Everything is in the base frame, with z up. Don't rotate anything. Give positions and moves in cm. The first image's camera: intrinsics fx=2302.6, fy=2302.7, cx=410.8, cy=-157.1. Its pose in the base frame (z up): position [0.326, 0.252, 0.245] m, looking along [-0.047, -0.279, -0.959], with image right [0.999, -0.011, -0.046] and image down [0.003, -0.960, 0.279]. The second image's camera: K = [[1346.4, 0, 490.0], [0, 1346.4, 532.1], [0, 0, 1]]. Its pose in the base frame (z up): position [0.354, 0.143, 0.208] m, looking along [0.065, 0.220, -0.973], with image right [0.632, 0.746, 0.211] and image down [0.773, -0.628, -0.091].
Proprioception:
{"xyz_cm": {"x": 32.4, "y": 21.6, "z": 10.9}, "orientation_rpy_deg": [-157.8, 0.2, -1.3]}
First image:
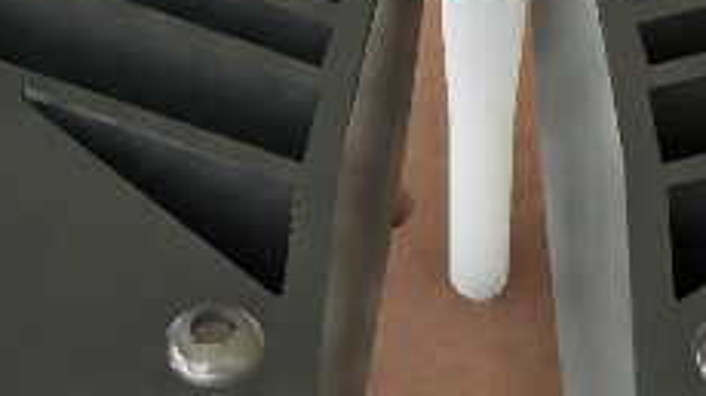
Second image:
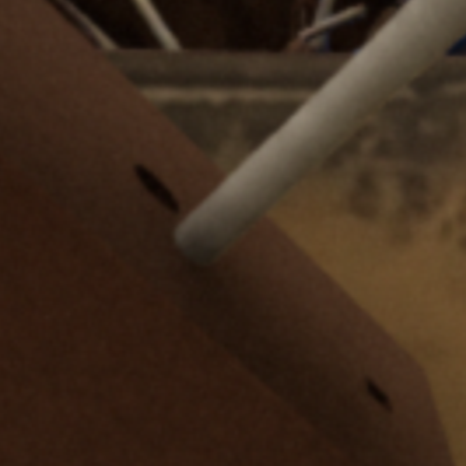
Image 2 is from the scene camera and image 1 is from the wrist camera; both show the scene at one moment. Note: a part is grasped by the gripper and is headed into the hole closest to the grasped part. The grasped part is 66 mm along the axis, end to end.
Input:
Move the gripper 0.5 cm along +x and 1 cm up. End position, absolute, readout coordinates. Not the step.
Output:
{"x": 32.9, "y": 21.6, "z": 11.9}
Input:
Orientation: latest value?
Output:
[-157.8, 0.2, -1.3]
